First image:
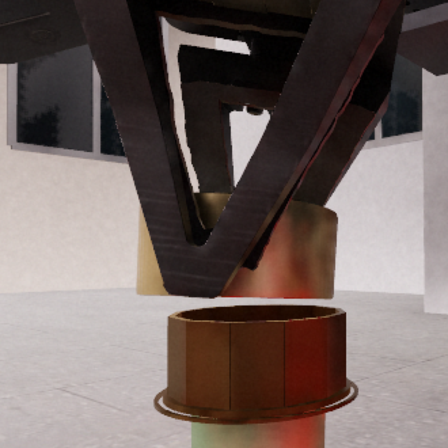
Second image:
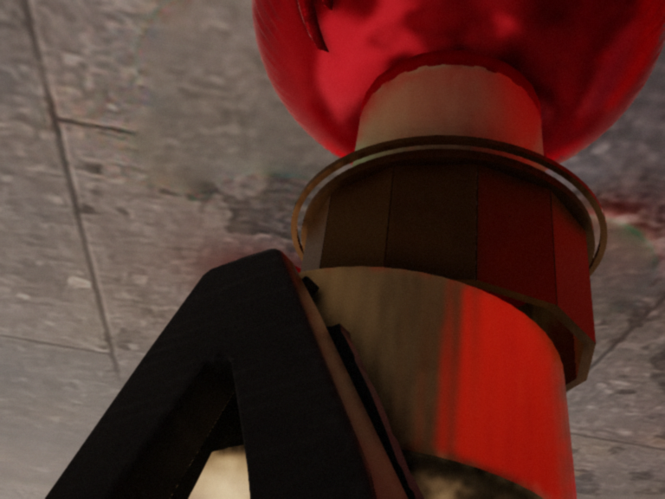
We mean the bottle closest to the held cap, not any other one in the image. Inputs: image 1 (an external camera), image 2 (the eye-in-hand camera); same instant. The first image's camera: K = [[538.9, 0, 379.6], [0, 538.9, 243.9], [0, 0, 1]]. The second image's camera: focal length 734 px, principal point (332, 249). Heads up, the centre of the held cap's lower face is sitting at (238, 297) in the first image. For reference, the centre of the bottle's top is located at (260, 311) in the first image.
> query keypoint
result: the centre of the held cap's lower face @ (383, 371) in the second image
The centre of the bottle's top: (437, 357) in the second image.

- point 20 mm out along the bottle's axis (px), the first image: (259, 229)
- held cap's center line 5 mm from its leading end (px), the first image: (239, 277)
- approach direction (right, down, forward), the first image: [0.01, 1.00, -0.02]
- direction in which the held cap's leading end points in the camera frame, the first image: [-0.02, 0.99, -0.10]
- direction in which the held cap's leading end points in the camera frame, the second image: [0.14, -0.77, 0.62]
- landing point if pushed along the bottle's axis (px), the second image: (385, 350)
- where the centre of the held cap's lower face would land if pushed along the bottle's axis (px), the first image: (239, 310)
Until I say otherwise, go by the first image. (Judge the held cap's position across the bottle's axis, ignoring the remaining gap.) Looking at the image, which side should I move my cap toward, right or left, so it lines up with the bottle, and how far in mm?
Right, 5.1 mm
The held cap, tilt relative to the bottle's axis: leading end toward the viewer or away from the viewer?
toward
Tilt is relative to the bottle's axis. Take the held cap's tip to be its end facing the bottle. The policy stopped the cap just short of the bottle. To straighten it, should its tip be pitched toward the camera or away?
Its tip should be pitched away from the camera.
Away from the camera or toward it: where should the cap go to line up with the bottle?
Toward it
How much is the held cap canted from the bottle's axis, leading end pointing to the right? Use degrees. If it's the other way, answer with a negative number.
-3
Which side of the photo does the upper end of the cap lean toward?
The right.
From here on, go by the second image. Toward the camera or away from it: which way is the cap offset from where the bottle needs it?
Toward
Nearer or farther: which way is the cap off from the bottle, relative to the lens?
Nearer
